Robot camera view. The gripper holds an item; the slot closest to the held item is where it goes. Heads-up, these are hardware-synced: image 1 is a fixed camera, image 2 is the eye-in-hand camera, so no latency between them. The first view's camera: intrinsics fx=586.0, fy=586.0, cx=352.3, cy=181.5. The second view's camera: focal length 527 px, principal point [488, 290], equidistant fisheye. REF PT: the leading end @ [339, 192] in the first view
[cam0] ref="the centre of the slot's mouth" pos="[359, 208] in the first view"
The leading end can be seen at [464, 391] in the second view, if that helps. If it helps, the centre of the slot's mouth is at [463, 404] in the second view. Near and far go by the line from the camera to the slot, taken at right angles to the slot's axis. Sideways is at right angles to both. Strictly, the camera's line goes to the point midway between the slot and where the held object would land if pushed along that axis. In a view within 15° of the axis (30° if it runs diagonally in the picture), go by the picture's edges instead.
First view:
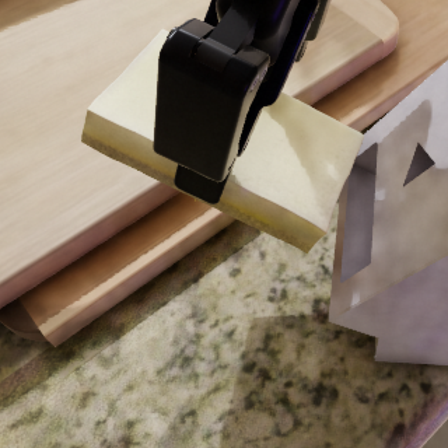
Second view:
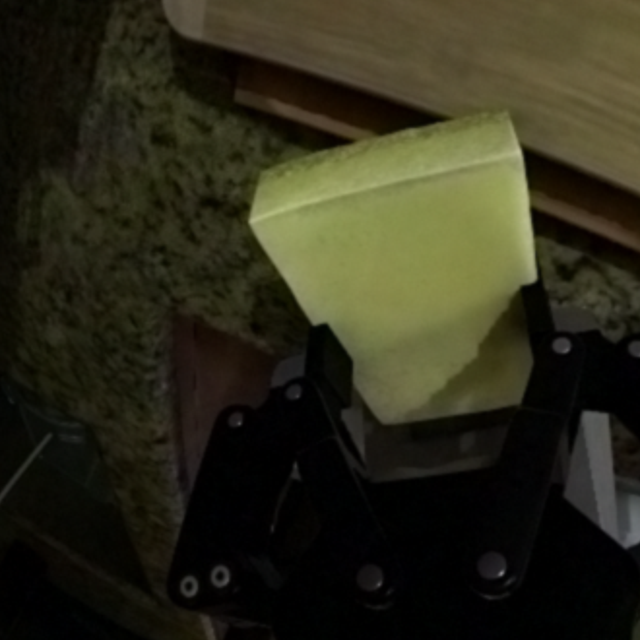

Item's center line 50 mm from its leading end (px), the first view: [248, 144]
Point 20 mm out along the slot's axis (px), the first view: [325, 192]
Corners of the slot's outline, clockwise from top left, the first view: [349, 163], [378, 139], [372, 264], [339, 283]
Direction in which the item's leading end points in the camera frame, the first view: [0.88, 0.46, 0.12]
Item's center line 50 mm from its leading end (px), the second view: [435, 317]
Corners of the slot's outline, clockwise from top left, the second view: [389, 394], [539, 356], [549, 414], [393, 447]
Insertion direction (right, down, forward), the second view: [0.37, 0.41, 0.83]
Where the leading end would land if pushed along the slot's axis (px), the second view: [475, 397]
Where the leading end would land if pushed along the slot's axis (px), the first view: [358, 200]
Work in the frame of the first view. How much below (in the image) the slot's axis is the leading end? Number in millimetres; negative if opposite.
-3.2
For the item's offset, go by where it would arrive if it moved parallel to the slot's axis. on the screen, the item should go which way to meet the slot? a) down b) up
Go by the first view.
a
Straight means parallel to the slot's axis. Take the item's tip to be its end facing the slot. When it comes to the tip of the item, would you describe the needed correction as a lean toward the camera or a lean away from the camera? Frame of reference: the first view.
Away
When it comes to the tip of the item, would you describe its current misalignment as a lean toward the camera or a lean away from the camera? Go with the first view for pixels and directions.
Toward
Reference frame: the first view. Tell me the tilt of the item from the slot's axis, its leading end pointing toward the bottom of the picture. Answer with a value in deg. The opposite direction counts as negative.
3
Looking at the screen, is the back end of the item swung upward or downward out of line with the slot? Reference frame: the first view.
upward
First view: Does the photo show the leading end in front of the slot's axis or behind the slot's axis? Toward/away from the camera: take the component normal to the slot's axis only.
Behind
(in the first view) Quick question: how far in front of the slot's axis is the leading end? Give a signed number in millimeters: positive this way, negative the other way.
-5.2
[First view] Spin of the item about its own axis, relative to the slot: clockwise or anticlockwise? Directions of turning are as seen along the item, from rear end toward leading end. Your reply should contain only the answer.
Anticlockwise
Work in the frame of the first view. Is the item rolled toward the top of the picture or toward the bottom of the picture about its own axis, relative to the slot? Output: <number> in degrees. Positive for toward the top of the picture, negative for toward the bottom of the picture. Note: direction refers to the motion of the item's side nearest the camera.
3
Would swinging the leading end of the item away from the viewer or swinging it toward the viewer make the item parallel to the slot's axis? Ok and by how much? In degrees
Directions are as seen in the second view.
Toward, 3 degrees
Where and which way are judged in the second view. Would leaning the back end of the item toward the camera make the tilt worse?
Yes
